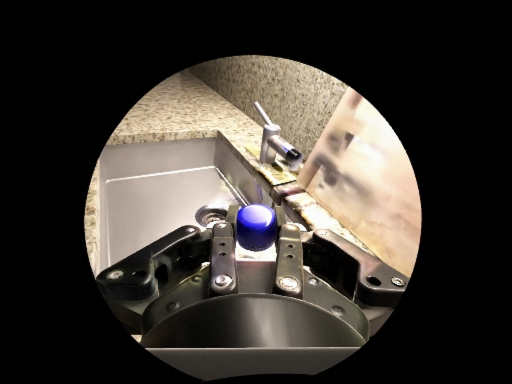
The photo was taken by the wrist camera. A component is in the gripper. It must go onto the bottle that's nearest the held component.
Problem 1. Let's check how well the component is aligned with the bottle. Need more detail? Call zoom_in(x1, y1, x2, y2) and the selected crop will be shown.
zoom_in(200, 200, 300, 300)
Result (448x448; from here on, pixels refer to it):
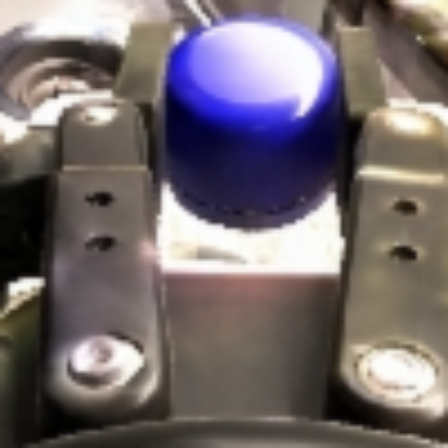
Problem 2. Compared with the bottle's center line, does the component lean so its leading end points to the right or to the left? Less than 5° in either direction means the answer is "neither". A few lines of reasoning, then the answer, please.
Leading end at (251, 166)
20 mm back along its center line: (250, 78)
If it were straight, that would be at (266, 80)
The difference has a component of 15.9 px to the left
At about 6.03 px/mm, that's 15.9 / 6.03 = 2.6 mm
Its top leans asin(2.6 / 20) = 7° that way, so its leading end points to the right
Answer: Right
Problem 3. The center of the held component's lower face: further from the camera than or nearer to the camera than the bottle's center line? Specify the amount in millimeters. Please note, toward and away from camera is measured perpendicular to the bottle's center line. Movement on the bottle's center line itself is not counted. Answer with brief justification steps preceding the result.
Leading end at (251, 166), bottle at (233, 192)
Gap along the axis ≈ 11.5 mm
Pushed straight on, it lands at (243, 210)
Its miss has a component of 16.0 px nearer to the camera
Scale that way ≈ 4.07 px/mm
Offset = 16.0 / 4.07 = 3.9 mm
Answer: 3.9 mm nearer
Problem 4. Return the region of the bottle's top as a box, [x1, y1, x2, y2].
[164, 144, 300, 246]
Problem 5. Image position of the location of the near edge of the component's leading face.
(240, 232)
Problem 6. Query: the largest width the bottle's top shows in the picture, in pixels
136
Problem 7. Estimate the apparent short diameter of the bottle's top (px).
100
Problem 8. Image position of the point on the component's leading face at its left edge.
(165, 159)
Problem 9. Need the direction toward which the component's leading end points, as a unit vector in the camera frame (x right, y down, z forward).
[0.01, 0.83, 0.56]
